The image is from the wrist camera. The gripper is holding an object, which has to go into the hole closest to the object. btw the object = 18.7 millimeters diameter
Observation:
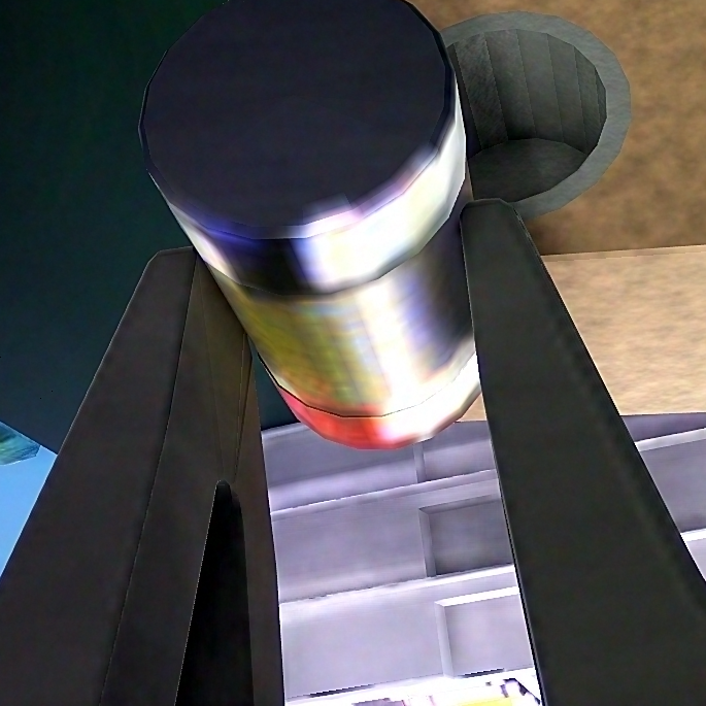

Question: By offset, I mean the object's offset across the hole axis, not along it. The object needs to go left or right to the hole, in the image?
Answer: Right
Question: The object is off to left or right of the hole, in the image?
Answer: Left
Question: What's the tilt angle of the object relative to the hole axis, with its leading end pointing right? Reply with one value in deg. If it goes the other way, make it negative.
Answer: -3.8
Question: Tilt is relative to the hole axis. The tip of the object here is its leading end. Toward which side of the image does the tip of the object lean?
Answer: Left
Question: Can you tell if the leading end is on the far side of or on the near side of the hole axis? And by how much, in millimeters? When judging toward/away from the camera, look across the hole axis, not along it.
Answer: Near side, 19.9 mm
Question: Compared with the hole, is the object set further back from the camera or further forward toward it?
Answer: Further forward
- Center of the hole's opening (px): (499, 113)
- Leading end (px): (384, 345)
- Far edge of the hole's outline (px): (468, 36)
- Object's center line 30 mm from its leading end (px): (306, 133)
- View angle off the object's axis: 27.1°
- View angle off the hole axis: 37.1°
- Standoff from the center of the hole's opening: 1.8 mm
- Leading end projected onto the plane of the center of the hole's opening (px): (389, 354)
